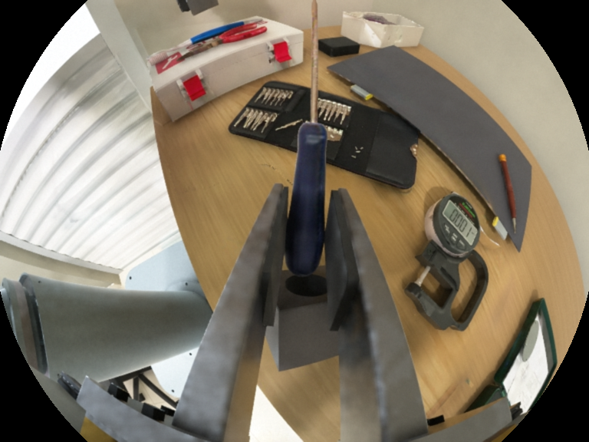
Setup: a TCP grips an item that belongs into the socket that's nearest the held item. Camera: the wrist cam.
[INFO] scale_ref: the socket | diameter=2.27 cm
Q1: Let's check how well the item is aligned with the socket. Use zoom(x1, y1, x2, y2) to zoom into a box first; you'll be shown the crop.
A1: zoom(200, 130, 420, 350)
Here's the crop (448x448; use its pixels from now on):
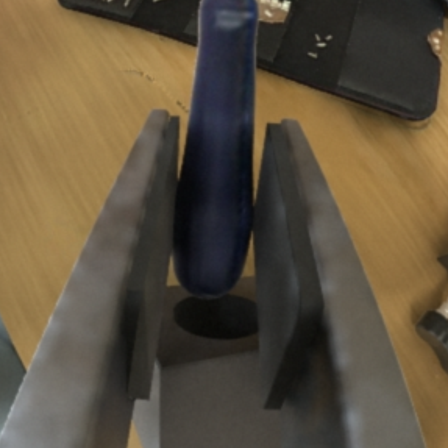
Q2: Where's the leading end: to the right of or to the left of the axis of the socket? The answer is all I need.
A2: left
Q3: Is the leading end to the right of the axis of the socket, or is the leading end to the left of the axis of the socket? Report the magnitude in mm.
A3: 4 mm left
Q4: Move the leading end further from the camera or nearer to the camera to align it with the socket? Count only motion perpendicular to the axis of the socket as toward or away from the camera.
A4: nearer
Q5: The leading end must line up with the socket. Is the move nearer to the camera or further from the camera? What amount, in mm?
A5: 7 mm nearer
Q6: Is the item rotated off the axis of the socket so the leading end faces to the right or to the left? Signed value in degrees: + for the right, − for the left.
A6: -1
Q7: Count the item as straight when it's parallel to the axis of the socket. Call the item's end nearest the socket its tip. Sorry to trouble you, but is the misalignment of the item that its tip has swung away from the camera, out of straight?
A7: Yes
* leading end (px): [206, 290]
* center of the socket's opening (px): [219, 314]
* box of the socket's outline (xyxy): [172, 293, 267, 339]
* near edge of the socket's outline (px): [219, 339]
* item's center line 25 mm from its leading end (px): [213, 194]
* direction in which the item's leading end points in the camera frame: [-0.05, 0.96, 0.28]
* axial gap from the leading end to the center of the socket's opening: 3 mm
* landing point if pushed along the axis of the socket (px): [205, 300]
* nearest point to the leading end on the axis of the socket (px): [220, 303]
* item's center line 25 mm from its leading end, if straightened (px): [211, 192]
